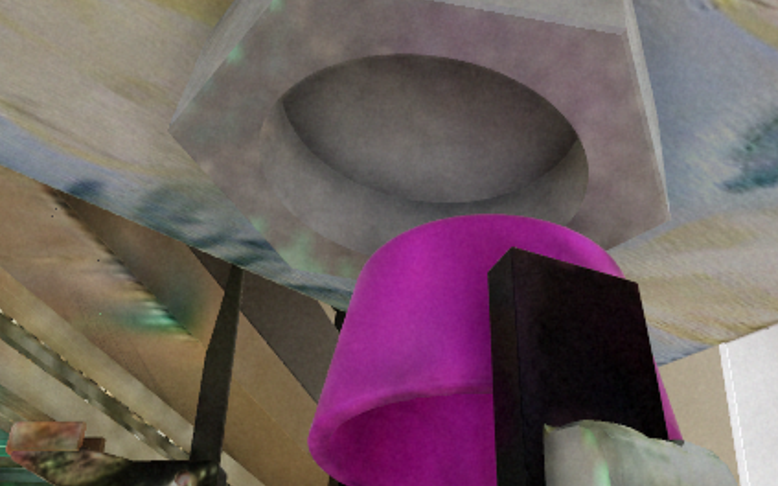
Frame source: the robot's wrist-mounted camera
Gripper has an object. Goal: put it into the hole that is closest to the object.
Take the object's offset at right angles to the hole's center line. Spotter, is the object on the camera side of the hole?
No
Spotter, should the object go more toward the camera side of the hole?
Yes
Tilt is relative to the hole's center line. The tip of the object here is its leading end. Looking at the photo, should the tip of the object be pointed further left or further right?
It should be pointed further right.
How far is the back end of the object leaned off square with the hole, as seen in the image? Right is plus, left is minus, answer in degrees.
3°
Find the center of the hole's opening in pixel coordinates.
(420, 178)
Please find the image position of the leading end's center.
(489, 281)
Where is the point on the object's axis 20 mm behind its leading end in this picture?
(490, 380)
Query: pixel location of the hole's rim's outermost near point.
(423, 54)
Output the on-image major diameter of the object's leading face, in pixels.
250
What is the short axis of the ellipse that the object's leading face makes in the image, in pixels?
132
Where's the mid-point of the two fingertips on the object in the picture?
(461, 342)
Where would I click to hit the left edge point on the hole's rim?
(260, 163)
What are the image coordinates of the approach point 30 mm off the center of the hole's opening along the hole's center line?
(400, 326)
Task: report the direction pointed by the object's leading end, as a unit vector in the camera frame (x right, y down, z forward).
[0.06, -0.77, 0.64]
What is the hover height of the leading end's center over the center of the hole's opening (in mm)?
10
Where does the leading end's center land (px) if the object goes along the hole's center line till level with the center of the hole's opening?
(491, 240)
